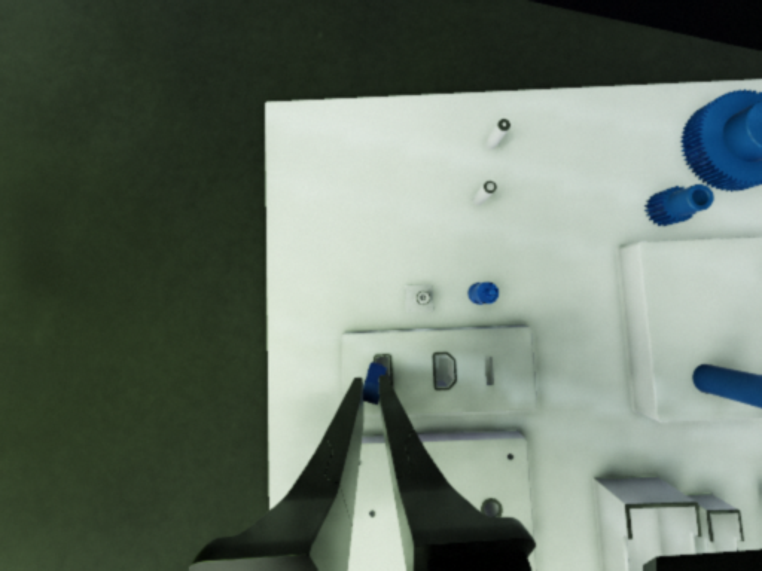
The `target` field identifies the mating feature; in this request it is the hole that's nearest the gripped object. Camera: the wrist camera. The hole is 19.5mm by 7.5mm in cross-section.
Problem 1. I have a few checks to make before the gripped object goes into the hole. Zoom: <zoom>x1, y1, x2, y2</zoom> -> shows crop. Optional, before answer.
<zoom>320, 310, 470, 460</zoom>
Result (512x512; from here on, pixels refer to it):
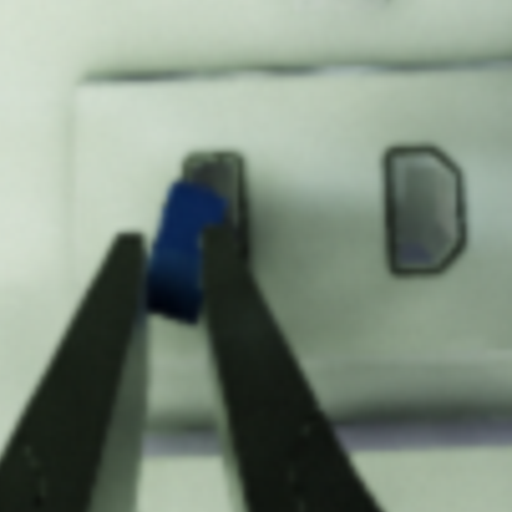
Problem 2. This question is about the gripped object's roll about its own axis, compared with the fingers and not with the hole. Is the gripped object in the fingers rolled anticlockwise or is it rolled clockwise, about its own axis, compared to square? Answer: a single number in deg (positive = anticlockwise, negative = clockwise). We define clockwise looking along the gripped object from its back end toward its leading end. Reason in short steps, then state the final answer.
Across its leading end, its midline runs from x=165, y=226 to x=200, y=237
Square in the fingers, that would run from x=164, y=233 to x=201, y=230
So it's rolled about 21° clockwise
Final answer: -21
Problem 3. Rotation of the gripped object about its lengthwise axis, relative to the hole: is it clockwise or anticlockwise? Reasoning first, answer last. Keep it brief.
Across its leading end, its midline runs from x=165, y=226 to x=200, y=237
Matched to the hole, that would run from x=164, y=232 to x=201, y=231
So it's rolled about 19° clockwise
Final answer: Clockwise
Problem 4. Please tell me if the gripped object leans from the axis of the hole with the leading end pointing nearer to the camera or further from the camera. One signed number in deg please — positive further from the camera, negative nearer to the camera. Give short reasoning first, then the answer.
Leading end at x=182, y=231
20 mm back along its center line: x=177, y=271
If it were straight, that would be at x=177, y=272
The difference has a component of 0.5 px nearer to the camera
At about 6.7 px/mm, that's 0.5 / 6.7 = 0.1 mm
Its back end leans asin(0.1 / 20) = 0° that way
Final answer: 0
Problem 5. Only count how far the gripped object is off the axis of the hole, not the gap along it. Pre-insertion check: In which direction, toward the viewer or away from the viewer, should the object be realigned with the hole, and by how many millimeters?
Toward the viewer, 2.5 mm
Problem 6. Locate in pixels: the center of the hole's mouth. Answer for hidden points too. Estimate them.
x=215, y=218
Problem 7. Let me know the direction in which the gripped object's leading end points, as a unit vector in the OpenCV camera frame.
[0.01, 0.07, 1.00]
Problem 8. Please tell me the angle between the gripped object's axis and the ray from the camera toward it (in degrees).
17 degrees
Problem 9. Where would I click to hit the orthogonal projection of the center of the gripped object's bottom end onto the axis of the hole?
x=215, y=220
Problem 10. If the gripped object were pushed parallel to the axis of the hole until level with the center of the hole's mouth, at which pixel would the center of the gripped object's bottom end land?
x=183, y=230
